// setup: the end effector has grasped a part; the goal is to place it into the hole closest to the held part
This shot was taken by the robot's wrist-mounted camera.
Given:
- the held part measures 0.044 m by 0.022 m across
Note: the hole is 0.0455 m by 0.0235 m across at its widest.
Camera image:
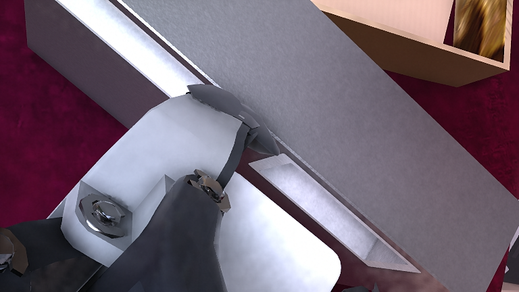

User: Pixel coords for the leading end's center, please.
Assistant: [273, 215]
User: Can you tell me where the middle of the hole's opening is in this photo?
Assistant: [330, 216]
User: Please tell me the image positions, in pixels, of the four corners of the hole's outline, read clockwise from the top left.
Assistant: [258, 170], [291, 162], [408, 265], [363, 259]
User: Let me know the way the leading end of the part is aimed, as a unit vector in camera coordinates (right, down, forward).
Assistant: [0.56, -0.75, 0.35]
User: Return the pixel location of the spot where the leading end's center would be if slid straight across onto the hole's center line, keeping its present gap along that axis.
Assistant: [311, 245]
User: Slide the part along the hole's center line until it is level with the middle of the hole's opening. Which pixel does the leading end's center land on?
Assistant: [293, 186]
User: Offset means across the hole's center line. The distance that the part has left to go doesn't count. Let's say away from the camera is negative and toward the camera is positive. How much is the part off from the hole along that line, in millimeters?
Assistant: +3.1 mm
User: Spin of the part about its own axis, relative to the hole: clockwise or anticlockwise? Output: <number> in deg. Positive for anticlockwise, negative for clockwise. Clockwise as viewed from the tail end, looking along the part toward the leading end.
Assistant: +3
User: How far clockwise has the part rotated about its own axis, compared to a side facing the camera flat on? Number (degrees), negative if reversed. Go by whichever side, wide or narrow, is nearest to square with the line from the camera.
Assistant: +15
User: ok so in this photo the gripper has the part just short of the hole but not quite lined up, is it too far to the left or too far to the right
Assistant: too far to the left
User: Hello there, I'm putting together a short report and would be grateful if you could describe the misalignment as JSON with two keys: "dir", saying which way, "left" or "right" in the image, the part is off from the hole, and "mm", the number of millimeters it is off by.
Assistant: {"dir": "left", "mm": 13.7}
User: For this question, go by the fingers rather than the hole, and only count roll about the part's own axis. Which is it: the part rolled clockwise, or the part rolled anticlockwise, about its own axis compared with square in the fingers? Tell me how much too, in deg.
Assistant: anticlockwise, 3 degrees
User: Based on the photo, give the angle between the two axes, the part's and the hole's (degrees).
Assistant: 1 degree
